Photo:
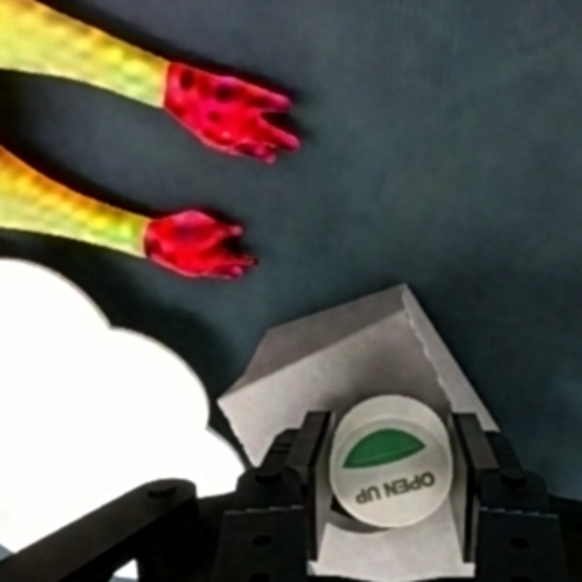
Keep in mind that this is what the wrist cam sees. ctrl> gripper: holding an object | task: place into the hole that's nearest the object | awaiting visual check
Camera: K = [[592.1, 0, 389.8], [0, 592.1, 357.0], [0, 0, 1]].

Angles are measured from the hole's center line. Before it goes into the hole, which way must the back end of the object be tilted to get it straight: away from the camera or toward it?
The back end must be tilted 4° toward the camera.
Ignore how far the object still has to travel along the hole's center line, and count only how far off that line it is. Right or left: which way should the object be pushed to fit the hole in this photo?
It should be pushed to the left.
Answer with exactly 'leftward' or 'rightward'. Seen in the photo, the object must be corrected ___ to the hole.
leftward
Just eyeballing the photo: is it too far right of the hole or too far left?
It's too far right.
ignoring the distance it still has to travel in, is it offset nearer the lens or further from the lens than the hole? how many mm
nearer the lens, 7.8 mm
